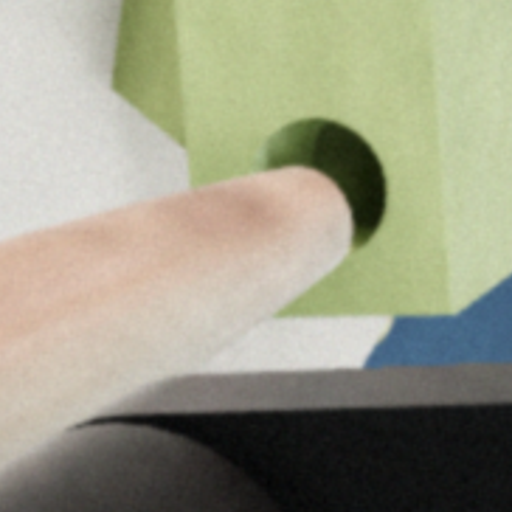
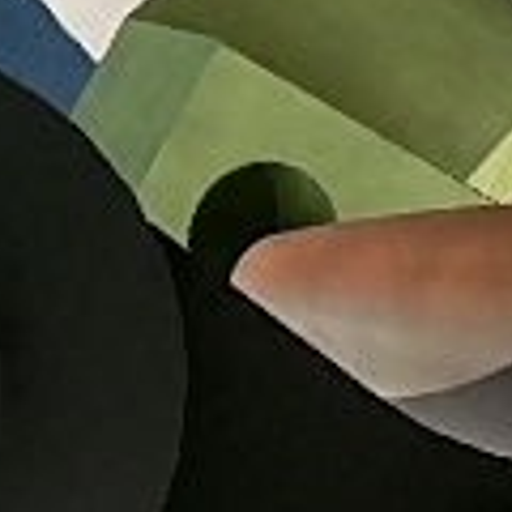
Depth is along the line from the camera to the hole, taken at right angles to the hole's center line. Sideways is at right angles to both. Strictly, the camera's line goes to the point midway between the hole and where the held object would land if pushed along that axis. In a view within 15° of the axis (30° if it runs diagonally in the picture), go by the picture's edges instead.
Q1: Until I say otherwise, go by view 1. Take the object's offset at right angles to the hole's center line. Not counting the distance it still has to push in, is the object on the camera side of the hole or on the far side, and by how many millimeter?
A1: On the camera side, 2.7 mm.
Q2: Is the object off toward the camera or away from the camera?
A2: toward the camera
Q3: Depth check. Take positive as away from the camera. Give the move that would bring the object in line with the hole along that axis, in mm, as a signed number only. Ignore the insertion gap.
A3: +2.7
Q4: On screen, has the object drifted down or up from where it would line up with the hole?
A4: Down
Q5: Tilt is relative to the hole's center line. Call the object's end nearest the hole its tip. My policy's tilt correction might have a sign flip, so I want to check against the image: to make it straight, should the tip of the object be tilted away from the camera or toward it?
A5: The tip should be tilted away from the camera.
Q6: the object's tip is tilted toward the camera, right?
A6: yes
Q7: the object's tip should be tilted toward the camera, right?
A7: no
